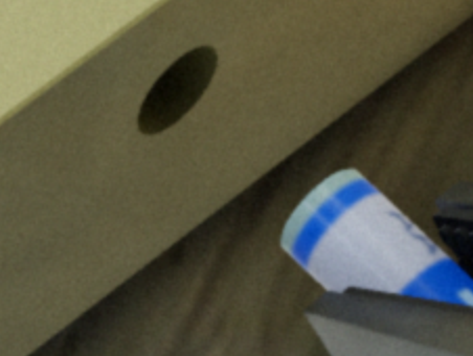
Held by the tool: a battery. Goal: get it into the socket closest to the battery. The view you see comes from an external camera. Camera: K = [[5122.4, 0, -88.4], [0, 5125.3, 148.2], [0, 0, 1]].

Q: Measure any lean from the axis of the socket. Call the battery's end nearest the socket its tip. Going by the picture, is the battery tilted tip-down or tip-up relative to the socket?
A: tip-up

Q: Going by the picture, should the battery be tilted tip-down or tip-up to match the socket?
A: tip-down

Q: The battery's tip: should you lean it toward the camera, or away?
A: away

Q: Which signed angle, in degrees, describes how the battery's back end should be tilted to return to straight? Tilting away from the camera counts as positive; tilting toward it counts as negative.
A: -4°

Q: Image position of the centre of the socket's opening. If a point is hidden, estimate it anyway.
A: [177, 90]

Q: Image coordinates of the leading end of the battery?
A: [317, 207]

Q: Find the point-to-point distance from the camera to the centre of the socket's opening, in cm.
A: 68.0 cm

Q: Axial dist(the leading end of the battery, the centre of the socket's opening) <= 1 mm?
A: no

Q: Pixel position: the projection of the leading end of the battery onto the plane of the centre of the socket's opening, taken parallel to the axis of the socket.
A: [178, 87]
